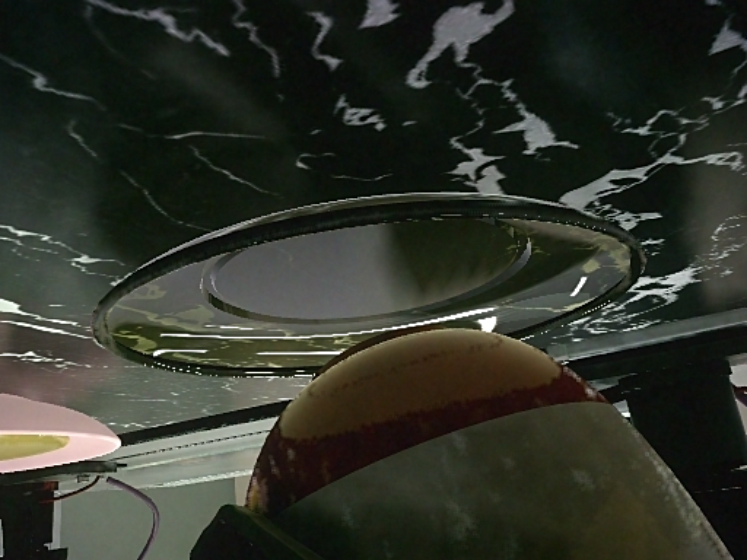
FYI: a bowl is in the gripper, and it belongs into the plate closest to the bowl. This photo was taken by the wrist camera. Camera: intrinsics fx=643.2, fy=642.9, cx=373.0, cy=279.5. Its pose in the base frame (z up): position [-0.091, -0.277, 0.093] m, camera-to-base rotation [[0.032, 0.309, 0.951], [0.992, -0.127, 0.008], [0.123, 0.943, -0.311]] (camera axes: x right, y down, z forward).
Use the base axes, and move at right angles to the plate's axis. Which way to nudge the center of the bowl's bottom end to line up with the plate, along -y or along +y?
-y
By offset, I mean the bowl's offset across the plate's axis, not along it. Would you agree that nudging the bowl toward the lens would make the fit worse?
Yes
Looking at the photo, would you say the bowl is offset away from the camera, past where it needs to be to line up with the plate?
No
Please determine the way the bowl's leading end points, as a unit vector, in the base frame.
[0.22, -0.21, -0.95]
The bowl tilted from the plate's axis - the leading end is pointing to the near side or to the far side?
far side
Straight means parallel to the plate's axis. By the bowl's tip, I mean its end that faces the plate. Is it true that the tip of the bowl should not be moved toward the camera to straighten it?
No
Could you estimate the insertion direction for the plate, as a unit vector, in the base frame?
[0.00, 0.00, -1.00]
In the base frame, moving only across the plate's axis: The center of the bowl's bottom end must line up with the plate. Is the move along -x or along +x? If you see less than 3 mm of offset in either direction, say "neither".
+x
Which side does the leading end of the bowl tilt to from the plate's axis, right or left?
left
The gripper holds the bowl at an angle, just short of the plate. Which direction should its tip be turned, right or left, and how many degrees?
Right, 12 degrees
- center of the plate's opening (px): (373, 324)
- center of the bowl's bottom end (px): (385, 368)
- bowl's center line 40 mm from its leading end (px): (439, 509)
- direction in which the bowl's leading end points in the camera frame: [-0.32, -0.80, 0.50]
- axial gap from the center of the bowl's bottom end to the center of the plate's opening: 15.6 mm
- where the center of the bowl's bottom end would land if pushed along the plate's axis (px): (378, 314)
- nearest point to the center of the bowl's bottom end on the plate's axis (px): (380, 375)
